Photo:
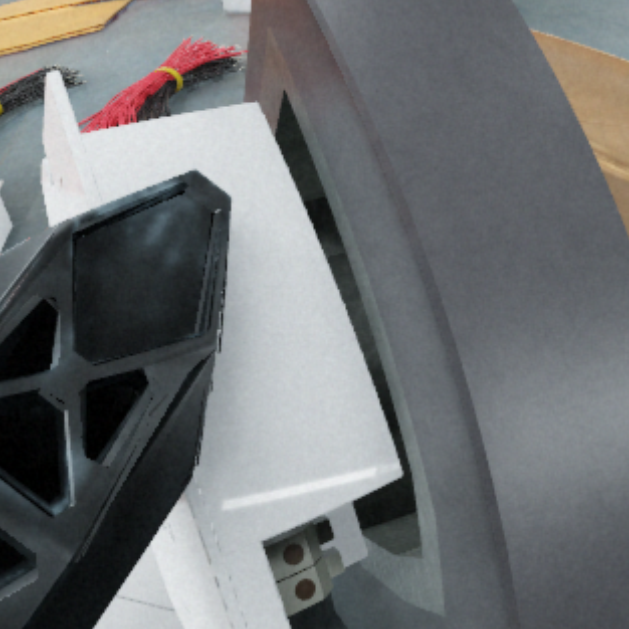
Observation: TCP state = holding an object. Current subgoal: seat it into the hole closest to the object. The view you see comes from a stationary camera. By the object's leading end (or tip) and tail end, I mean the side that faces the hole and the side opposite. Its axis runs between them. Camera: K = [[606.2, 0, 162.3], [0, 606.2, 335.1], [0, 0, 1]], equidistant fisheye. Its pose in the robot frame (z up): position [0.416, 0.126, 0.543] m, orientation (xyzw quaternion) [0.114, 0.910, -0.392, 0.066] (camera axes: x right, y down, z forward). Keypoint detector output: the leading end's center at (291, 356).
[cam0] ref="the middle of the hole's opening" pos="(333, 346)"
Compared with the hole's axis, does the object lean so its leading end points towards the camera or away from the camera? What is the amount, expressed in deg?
away, 16°

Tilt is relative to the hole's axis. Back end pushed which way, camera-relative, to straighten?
Away from the camera.

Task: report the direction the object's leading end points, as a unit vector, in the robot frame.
[-0.96, -0.22, -0.17]

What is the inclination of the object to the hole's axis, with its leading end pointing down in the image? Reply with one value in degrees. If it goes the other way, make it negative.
-3

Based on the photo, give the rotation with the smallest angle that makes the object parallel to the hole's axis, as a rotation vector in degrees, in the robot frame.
[0, 10, -13]

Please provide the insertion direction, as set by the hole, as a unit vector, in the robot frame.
[-1.00, 0.00, 0.00]

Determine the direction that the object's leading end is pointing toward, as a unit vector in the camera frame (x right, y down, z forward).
[0.93, -0.28, 0.25]

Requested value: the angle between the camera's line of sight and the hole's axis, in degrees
76°

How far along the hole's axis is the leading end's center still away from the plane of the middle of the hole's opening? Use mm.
6.8 mm

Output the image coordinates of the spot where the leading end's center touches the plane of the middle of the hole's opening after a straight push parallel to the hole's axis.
(334, 344)

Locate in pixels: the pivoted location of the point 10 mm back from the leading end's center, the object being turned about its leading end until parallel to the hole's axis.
(226, 374)
